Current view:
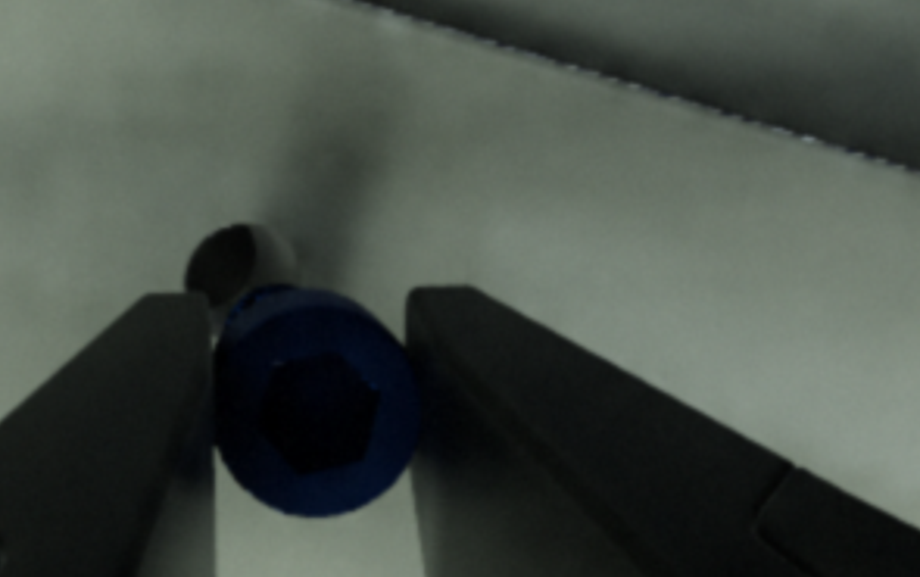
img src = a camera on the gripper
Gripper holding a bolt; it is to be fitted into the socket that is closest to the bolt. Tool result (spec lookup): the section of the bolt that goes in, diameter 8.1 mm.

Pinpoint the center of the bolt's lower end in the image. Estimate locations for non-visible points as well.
(276, 336)
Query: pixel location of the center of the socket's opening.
(244, 282)
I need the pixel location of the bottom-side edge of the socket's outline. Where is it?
(243, 342)
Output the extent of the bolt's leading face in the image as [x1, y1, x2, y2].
[222, 282, 329, 390]
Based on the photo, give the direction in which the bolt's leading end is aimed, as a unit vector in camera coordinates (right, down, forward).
[-0.05, 0.01, 1.00]
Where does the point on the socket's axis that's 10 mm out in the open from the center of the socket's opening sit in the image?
(278, 306)
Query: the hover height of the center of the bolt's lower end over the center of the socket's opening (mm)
2.5
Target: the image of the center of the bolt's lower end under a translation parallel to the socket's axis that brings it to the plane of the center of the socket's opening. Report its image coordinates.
(267, 330)
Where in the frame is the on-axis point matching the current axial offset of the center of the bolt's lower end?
(251, 288)
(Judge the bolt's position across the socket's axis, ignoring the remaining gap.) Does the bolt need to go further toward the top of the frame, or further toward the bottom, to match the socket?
Further toward the top
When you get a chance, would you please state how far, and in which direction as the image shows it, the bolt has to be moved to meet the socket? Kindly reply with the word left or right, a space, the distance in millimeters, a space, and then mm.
left 1.9 mm
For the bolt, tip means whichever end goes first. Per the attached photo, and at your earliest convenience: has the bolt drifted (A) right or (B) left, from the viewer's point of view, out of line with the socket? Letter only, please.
A
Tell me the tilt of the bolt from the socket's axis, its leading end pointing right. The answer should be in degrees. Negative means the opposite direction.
+10
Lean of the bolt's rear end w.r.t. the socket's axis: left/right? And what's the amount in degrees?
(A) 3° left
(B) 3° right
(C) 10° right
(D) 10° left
D
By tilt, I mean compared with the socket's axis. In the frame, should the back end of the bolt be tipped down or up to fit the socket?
down
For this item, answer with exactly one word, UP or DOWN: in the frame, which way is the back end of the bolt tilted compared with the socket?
UP
